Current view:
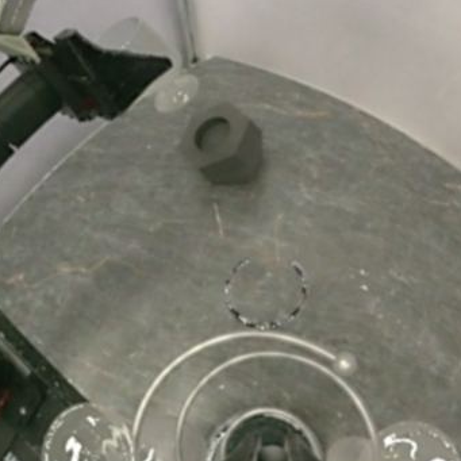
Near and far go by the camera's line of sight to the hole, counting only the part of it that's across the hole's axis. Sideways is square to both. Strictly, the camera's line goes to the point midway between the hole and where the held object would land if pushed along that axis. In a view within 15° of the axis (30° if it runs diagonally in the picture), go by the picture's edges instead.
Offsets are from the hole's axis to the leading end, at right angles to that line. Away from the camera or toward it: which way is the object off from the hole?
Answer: toward
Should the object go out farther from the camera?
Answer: Yes
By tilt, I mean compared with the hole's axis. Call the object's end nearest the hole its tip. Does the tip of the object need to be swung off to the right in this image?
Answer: Yes.
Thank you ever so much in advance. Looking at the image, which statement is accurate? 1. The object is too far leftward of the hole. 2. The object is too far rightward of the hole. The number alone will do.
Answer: 2
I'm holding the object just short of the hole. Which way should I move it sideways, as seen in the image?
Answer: Left.
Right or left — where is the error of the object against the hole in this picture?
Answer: Right
